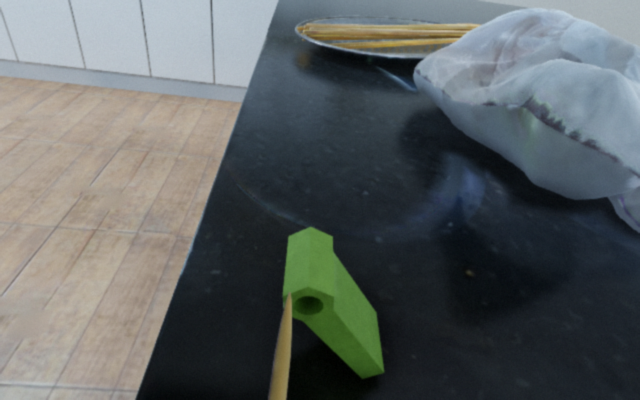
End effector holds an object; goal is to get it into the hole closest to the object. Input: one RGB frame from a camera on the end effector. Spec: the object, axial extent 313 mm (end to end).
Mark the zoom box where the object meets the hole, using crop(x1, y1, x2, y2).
crop(220, 230, 340, 350)
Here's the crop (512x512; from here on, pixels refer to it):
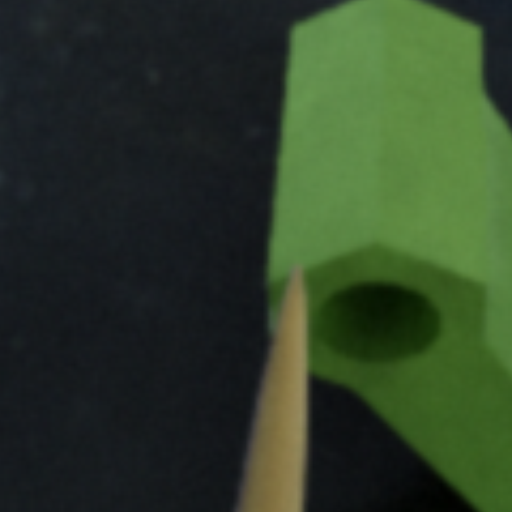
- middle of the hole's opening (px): (378, 323)
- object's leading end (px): (297, 267)
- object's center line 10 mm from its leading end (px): (286, 376)
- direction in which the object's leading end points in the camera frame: [0.00, -0.51, 0.86]
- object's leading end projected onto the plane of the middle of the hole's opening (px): (299, 251)
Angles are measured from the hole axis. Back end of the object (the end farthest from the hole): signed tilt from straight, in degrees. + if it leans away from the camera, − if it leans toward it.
-6°
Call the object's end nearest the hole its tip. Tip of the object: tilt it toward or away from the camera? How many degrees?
Toward, 6°
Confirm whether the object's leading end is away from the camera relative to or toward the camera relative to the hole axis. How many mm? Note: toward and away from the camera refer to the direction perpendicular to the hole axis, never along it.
toward, 8 mm
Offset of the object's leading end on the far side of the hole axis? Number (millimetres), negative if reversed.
-8
